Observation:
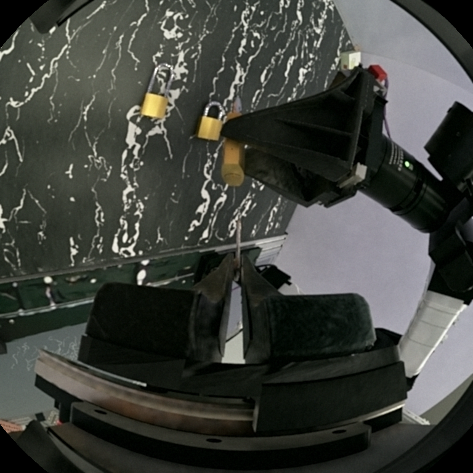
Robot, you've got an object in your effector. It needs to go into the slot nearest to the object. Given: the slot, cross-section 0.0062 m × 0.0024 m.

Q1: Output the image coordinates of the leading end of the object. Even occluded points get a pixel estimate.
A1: (239, 220)

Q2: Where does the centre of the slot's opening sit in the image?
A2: (232, 176)

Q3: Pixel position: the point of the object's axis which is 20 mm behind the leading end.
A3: (237, 249)

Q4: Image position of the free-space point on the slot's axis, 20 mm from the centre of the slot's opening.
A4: (231, 204)

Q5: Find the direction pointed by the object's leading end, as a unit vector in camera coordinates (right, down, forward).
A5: [0.04, -1.00, -0.08]

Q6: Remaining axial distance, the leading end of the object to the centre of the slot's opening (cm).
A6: 3.1 cm

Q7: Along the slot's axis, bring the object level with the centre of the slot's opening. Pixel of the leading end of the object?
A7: (241, 176)

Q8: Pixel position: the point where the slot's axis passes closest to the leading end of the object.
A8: (230, 220)

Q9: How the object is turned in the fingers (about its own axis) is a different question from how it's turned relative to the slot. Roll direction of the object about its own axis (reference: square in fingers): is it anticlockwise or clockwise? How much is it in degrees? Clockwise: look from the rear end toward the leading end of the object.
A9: Hard to tell from this view: probably between 4° clockwise and 55° anticlockwise. A closer look or another angle would help.

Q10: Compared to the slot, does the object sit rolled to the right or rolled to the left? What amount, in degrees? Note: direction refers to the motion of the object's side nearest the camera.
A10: Hard to tell from this view: somewhere between 40° left and 20° right. I'd look again from closer, or from another side.

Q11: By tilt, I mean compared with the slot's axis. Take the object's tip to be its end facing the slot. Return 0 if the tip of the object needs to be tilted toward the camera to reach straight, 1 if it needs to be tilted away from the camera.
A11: 1

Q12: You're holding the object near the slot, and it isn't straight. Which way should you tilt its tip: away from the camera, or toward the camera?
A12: away

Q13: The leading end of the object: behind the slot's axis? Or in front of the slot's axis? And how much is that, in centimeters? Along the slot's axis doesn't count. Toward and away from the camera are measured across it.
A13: Hard to tell from this view: probably between 0.6 cm in front and 0.4 cm behind. I'd look again from closer, or from another side.
